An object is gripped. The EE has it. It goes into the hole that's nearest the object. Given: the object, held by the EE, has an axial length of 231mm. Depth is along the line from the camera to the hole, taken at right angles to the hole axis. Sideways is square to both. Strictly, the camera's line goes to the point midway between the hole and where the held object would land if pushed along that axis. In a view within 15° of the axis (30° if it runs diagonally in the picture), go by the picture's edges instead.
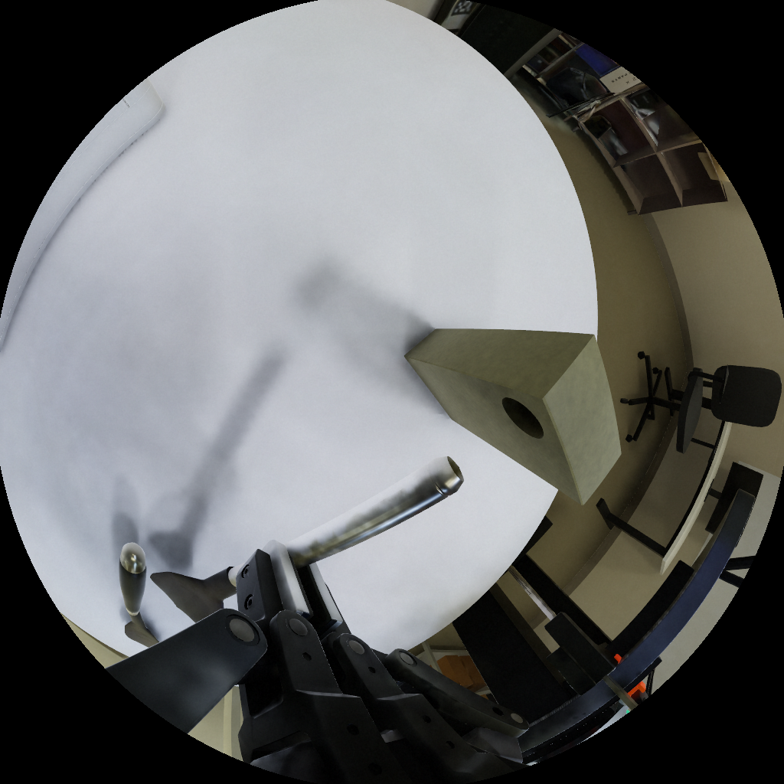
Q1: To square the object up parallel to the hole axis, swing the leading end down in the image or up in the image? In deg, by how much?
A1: 8 degrees up

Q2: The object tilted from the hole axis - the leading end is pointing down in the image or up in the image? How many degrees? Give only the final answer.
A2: 8 degrees down

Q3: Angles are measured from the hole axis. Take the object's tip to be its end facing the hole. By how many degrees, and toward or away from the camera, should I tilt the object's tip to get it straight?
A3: 12 degrees, away from the camera.

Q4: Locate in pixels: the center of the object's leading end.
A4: (458, 466)

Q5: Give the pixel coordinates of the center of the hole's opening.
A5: (522, 418)

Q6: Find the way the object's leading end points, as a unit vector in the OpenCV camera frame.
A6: [0.77, -0.61, -0.18]

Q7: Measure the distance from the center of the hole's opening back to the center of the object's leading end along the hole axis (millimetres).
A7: 21.7

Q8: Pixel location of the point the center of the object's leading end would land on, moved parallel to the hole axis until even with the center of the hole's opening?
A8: (515, 410)

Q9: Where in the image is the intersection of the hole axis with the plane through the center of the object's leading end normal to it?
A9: (466, 474)
